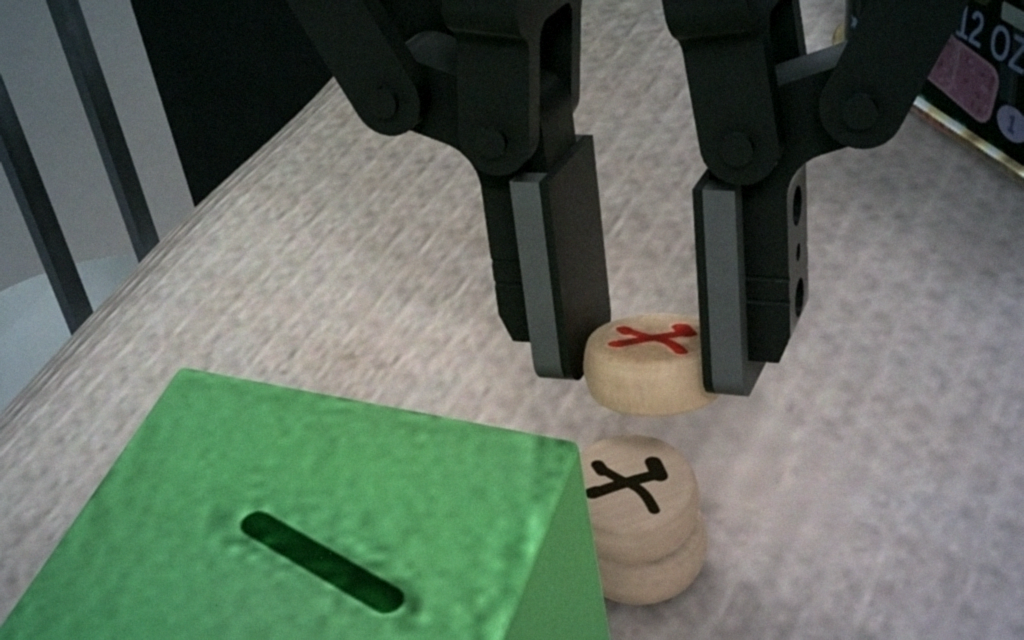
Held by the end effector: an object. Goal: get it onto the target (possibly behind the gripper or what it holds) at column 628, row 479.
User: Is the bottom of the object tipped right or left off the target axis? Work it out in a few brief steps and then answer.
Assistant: Bottom at x=657, y=390
10 mm back along its center line: x=654, y=336
If it were straight, that would be at x=654, y=347
The difference has a component of 1.7 px right
At about 5.95 px/mm, that's 1.7 / 5.95 = 0.3 mm
Its top leans asin(0.3 / 10) = 2° that way, so its bottom points left
=> left
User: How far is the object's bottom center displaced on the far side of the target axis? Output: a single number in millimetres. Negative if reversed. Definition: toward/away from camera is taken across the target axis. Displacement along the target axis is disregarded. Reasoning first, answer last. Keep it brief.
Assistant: Bottom at x=657, y=390, target at x=628, y=479
Gap along the axis ≈ 16.1 mm
Pushed straight on, it lands at x=661, y=454
Its miss has a component of 22.0 px to the far side
Scale that way ≈ 4.15 px/mm
Offset = 22.0 / 4.15 = 5.3 mm
=> 5.3
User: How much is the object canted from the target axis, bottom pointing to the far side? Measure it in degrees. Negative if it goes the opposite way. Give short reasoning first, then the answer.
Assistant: If it were straight, the object would be seen about 46° from end-on
It's seen about 66° from end-on
Its top leans 66 - 46 = 20° to the far side, so its bottom points to the near side
=> -20
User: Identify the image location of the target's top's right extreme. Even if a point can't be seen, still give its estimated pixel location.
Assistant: x=695, y=474
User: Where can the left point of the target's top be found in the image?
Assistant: x=561, y=483
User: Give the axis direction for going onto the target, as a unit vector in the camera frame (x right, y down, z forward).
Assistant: [0.11, 0.74, 0.66]
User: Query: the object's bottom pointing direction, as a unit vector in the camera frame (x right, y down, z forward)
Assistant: [0.08, 0.93, 0.36]
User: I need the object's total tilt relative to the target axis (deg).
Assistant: 20°
